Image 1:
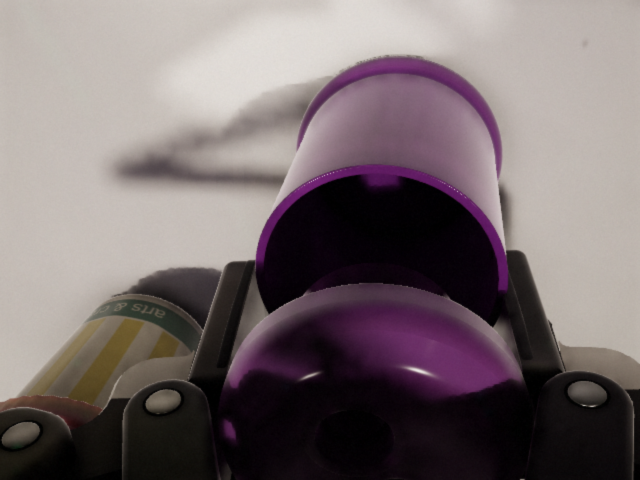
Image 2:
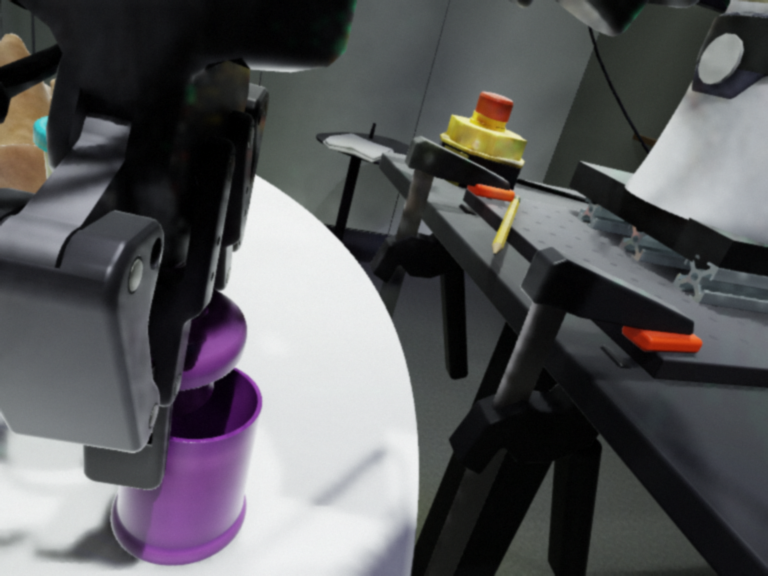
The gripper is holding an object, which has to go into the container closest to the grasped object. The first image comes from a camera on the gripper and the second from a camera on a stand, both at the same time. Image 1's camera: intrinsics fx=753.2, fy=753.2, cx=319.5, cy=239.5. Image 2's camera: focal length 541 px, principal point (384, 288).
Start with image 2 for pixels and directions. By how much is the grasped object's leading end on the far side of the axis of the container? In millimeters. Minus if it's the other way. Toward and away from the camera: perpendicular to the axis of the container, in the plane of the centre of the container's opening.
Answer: +2.9
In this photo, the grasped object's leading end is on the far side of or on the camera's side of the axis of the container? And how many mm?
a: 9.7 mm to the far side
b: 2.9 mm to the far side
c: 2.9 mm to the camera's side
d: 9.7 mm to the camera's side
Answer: b
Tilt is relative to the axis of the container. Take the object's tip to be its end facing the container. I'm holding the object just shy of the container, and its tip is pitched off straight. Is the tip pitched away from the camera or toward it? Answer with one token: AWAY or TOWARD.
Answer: AWAY
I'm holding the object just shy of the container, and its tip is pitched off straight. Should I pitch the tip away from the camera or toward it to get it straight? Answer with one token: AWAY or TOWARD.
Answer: TOWARD
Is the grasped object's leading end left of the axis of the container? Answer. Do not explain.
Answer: yes
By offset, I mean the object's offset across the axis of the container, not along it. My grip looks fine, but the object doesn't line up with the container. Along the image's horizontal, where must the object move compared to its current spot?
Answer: To the right of it.
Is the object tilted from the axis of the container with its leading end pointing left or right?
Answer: right
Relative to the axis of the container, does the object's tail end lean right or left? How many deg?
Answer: left, 2°
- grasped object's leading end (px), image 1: (375, 332)
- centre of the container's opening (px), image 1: (378, 280)
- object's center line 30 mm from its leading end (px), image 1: (372, 466)
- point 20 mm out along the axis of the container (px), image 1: (367, 355)
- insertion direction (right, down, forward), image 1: [0.15, -0.50, 0.85]
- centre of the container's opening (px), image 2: (196, 396)
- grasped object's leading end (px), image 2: (166, 385)
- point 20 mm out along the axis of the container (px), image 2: (203, 345)
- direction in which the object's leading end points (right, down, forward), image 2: [-0.23, 0.84, 0.48]
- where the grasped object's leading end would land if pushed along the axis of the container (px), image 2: (166, 389)
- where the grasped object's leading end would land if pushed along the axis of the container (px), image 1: (376, 327)
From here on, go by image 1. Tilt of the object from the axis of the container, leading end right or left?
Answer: left
